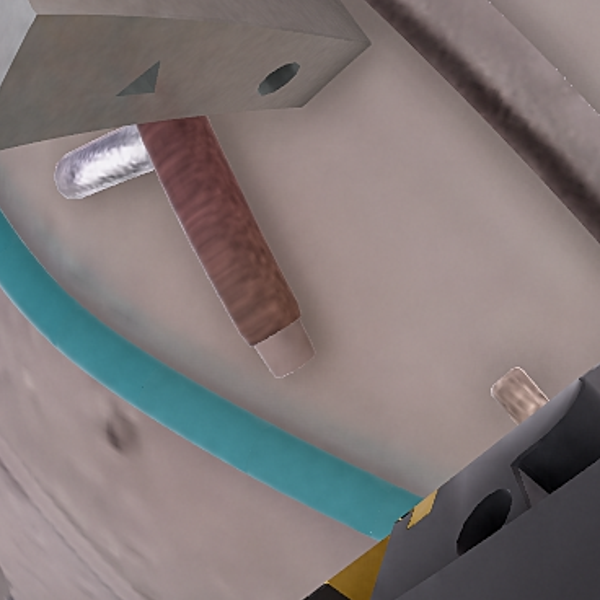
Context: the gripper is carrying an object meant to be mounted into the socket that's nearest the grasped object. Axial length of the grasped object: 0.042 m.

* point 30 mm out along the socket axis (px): (363, 200)
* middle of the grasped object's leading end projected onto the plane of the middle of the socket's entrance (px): (287, 76)
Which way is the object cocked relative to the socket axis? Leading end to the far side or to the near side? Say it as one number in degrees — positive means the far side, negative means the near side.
14
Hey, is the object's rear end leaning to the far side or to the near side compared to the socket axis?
near side
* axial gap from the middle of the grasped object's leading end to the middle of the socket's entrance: 73.0 mm
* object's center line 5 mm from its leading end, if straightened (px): (517, 396)
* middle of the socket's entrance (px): (278, 79)
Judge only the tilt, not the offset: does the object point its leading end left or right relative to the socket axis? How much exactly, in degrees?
left, 4°
